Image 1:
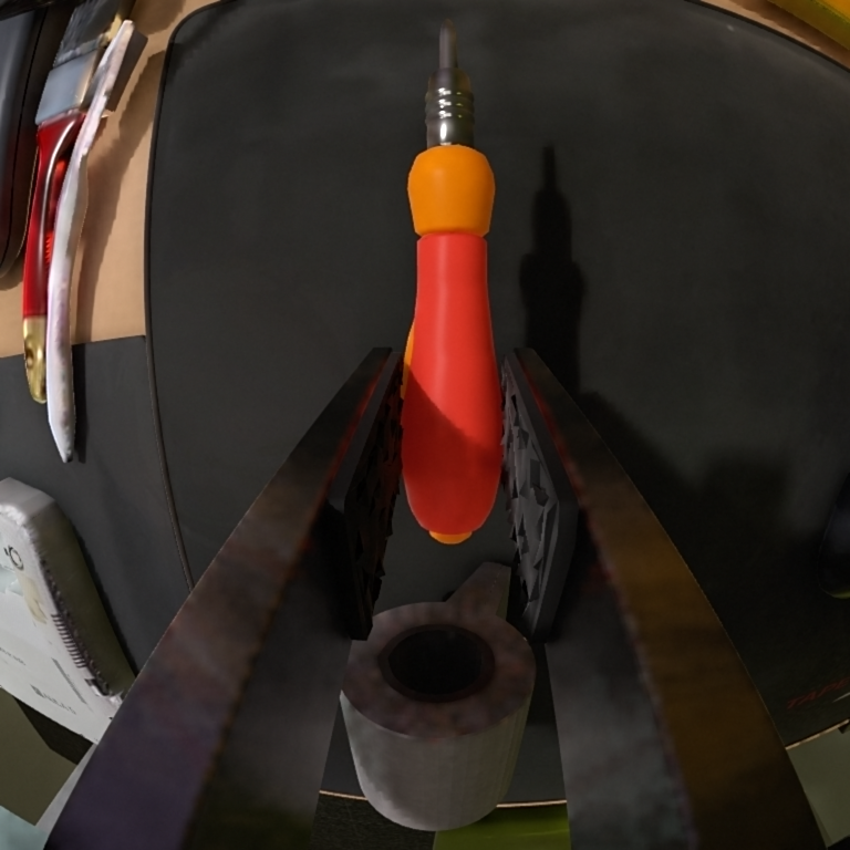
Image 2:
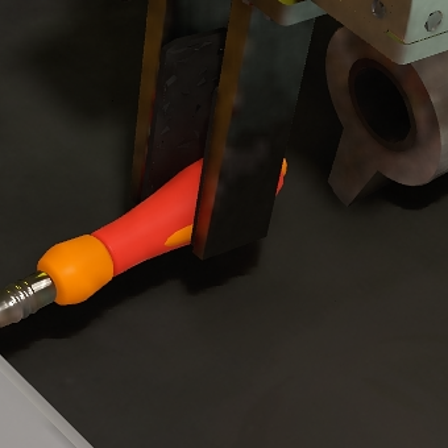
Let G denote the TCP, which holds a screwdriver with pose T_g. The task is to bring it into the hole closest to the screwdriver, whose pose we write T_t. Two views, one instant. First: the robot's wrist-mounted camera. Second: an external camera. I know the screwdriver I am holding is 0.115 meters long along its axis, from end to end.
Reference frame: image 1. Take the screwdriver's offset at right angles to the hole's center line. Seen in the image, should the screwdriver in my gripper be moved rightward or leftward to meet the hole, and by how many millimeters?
Leftward, 3.1 mm
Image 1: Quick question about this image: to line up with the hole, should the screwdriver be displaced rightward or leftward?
It should be displaced leftward.
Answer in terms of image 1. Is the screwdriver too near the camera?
No
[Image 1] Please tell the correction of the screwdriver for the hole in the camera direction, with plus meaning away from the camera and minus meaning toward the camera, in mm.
-2.8 mm
